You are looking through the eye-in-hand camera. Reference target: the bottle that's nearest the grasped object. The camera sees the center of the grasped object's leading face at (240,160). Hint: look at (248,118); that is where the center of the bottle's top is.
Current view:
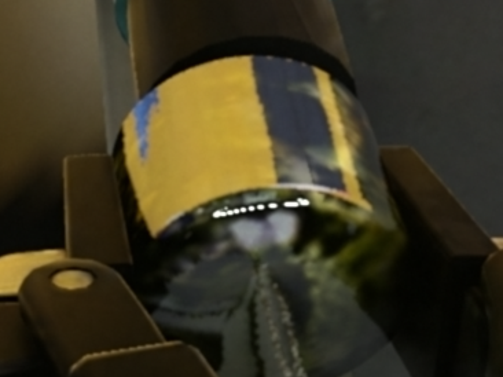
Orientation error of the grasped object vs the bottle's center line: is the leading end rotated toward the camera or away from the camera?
Away

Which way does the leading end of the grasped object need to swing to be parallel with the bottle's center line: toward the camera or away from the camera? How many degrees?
Toward, 7 deg
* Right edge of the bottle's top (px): (359,96)
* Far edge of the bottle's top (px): (261,189)
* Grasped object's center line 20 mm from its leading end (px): (257,255)
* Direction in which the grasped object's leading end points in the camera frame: [0.01, -0.65, 0.76]
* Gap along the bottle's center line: 8.0 mm
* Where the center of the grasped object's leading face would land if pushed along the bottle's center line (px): (232,122)
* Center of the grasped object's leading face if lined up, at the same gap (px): (255,156)
